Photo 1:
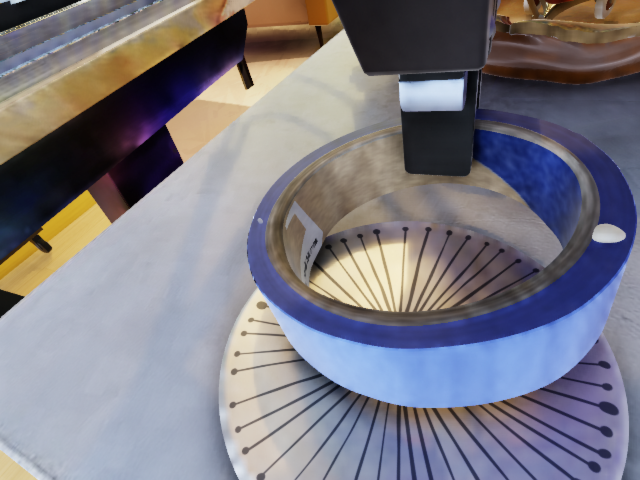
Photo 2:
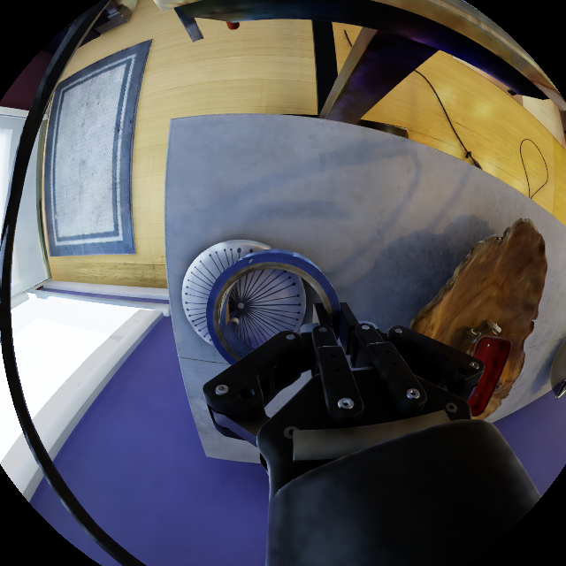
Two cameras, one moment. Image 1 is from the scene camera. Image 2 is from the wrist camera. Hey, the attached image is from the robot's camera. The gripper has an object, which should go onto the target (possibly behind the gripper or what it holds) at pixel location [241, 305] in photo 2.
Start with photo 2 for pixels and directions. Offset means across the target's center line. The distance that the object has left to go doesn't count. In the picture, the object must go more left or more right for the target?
More left
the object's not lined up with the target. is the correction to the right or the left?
to the left
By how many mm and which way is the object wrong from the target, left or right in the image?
26.2 mm right
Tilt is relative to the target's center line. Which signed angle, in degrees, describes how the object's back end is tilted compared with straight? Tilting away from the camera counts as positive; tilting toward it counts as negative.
-6°
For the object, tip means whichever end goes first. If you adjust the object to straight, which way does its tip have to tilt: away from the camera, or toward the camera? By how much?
Toward the camera, 6 degrees
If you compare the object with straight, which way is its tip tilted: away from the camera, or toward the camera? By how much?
Away from the camera, 6 degrees
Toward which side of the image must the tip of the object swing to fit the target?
Left
